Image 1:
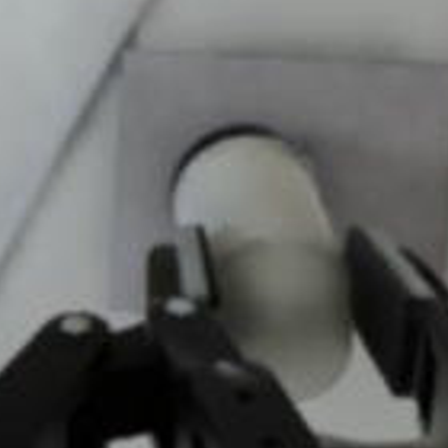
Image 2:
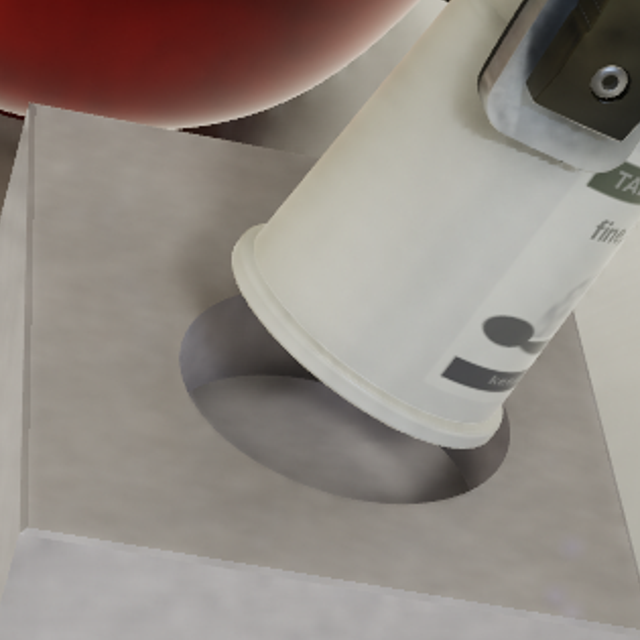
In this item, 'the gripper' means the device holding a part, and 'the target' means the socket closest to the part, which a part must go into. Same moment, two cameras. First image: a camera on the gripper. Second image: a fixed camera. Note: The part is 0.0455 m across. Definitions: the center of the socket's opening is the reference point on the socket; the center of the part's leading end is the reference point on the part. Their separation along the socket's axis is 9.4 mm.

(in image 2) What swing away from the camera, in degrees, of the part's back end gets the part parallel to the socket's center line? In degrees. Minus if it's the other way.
-12
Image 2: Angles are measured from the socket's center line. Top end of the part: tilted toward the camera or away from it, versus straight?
Away
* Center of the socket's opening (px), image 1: (245, 200)
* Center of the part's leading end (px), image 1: (245, 203)
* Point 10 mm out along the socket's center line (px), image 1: (247, 204)
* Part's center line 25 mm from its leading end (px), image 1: (259, 245)
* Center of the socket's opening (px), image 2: (345, 391)
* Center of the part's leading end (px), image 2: (362, 341)
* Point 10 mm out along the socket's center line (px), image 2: (364, 337)
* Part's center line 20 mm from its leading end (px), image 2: (444, 235)
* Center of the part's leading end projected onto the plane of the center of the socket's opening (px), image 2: (344, 392)
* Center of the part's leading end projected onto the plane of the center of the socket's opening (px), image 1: (244, 199)
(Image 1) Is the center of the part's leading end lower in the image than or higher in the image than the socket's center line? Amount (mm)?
0 mm
